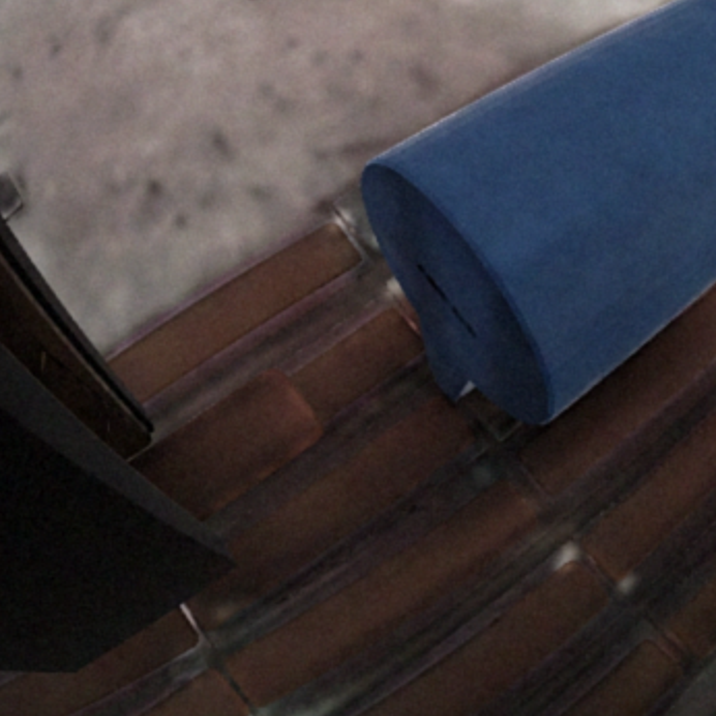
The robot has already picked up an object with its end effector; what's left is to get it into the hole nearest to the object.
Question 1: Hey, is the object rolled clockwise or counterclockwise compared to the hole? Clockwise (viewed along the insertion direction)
Counterclockwise
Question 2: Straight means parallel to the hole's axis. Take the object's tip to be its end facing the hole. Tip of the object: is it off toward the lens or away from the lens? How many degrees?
Away from the lens, 6°
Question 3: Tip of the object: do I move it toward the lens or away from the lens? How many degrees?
Toward the lens, 6°
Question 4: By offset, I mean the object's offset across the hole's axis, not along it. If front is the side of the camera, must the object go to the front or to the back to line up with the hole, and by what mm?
To the back, 2.0 mm.
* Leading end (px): (302, 394)
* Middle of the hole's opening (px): (446, 300)
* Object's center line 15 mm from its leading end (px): (202, 460)
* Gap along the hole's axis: 22.8 mm
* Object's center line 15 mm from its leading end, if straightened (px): (204, 460)
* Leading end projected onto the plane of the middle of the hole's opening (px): (448, 295)
